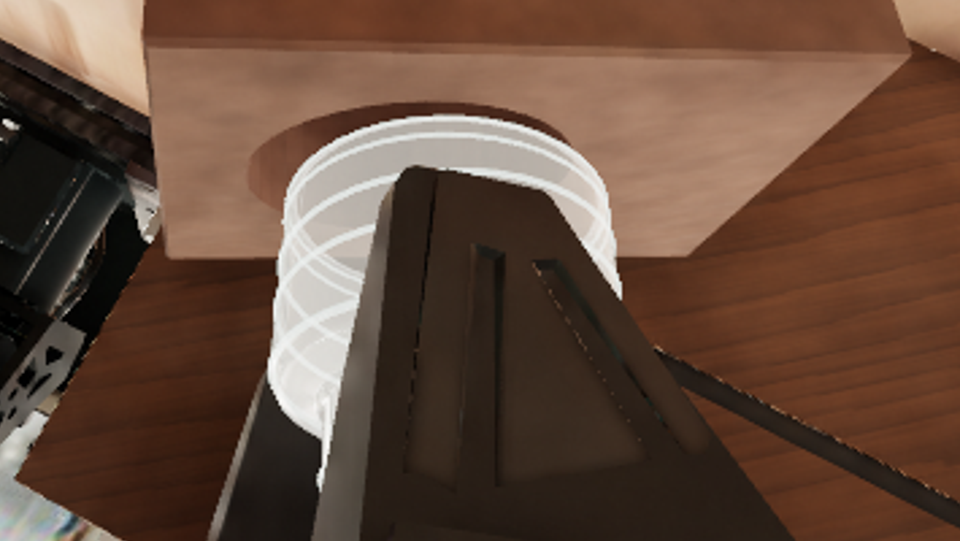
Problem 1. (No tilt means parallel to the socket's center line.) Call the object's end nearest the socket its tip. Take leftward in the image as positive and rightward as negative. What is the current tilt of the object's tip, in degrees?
-3°
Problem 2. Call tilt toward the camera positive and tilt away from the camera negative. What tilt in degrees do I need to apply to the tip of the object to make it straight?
+13°
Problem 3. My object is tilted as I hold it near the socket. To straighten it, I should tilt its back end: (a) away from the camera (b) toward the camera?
a
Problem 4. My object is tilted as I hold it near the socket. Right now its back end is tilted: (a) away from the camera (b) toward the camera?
b
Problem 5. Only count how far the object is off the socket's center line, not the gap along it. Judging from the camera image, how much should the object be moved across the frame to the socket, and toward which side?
3.0 mm toward the left
